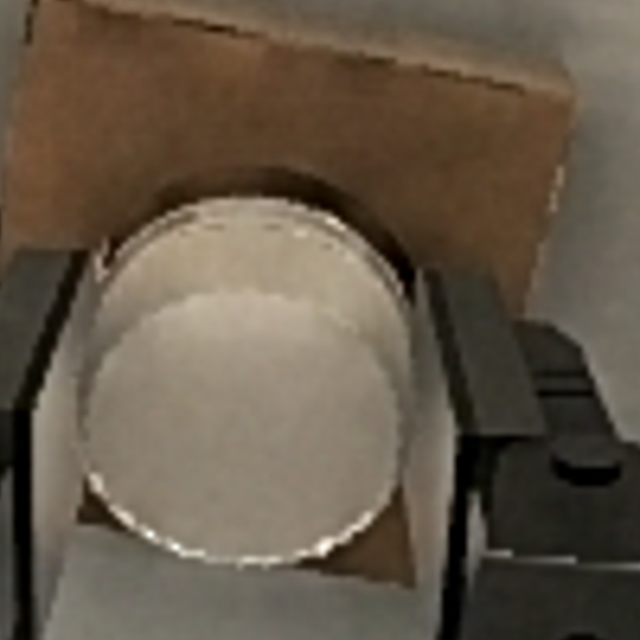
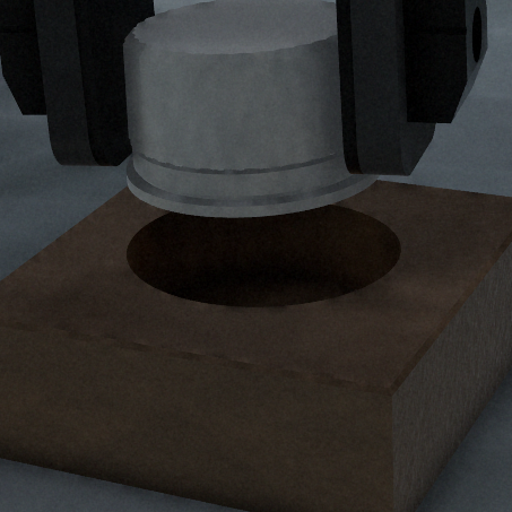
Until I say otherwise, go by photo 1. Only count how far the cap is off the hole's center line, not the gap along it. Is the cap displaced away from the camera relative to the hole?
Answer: No
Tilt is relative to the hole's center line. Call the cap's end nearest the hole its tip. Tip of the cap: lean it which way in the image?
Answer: Right
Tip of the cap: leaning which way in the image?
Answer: Left
